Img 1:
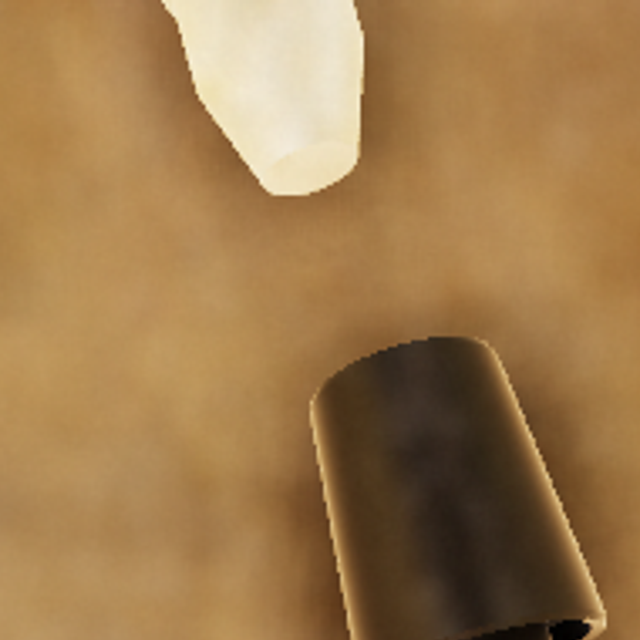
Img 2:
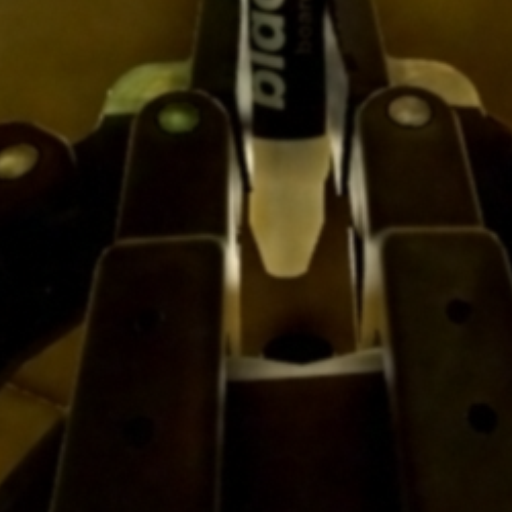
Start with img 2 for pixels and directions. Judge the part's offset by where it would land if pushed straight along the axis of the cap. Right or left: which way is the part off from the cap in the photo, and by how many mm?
Left, 2 mm
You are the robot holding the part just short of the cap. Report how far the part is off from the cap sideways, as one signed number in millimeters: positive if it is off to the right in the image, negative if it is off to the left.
-2 mm
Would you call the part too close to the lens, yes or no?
Yes
